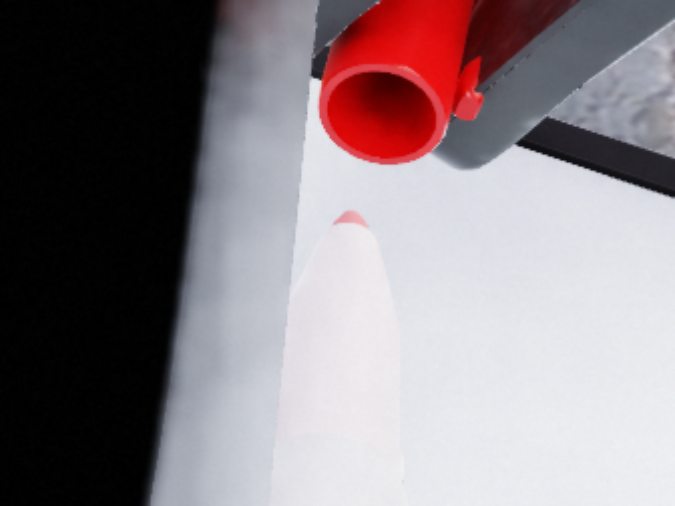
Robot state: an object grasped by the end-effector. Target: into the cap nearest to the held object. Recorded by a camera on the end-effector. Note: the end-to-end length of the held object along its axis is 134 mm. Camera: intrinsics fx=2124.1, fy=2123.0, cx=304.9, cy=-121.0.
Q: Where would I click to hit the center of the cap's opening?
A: (381, 115)
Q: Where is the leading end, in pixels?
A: (352, 217)
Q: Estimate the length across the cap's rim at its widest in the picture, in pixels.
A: 111 px
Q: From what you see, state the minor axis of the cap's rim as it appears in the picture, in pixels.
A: 85 px
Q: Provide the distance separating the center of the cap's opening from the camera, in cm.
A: 17.0 cm
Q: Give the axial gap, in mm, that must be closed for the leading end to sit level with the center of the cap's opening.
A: 14.2 mm
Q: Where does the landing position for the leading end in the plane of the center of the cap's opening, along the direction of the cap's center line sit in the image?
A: (380, 97)
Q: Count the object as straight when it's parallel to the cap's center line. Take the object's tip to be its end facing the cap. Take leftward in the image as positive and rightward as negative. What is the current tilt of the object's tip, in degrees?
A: 4°
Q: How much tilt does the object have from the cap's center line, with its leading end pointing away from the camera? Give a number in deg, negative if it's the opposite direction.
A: 12
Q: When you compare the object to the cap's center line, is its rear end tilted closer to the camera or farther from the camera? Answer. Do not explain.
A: closer
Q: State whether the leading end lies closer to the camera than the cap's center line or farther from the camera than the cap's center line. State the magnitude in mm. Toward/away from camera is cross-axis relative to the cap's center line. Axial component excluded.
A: closer, 1.7 mm
